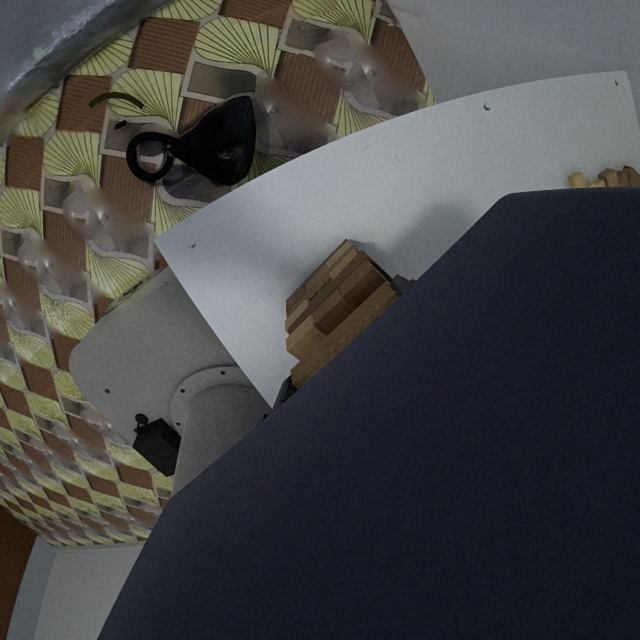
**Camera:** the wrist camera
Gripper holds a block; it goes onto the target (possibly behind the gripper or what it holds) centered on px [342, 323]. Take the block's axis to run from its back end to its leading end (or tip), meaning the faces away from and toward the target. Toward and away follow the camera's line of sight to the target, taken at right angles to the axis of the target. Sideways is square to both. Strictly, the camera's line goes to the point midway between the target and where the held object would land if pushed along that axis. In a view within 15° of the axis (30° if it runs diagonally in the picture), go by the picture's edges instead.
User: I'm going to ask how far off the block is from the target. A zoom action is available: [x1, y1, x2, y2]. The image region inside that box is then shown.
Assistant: [250, 240, 450, 440]
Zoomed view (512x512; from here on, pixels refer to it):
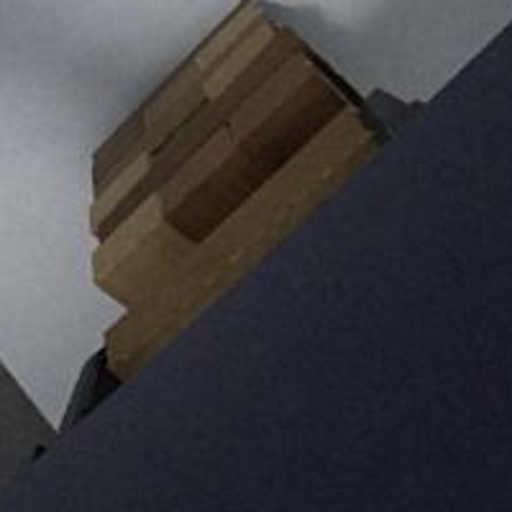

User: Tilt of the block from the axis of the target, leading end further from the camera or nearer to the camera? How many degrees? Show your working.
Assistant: If it were straight, the block would be seen about 33° from end-on
It's seen about 34° from end-on
Its back end leans 34 - 33 = 1° further from the camera, so its leading end points nearer to the camera
So: Nearer, 1°

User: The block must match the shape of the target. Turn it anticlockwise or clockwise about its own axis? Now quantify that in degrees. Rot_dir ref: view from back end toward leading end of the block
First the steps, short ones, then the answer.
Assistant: Across its leading end, its midline runs from (140,360) to (383,139)
Matched to the target, that would run from (141,361) to (382,138)
So it's rolled about 1° clockwise
So: Anticlockwise, 1°

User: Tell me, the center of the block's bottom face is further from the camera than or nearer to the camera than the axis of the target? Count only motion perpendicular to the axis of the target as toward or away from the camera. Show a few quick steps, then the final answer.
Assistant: Leading end at (257,255), target at (237,213)
Gap along the axis ≈ 15.3 mm
Pushed straight on, it lands at (242,219)
Its miss has a component of 6.6 px further from the camera
Scale that way ≈ 4.09 px/mm
Offset = 6.6 / 4.09 = 1.6 mm
So: Further
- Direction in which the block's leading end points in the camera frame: [-0.13, -0.47, 0.87]
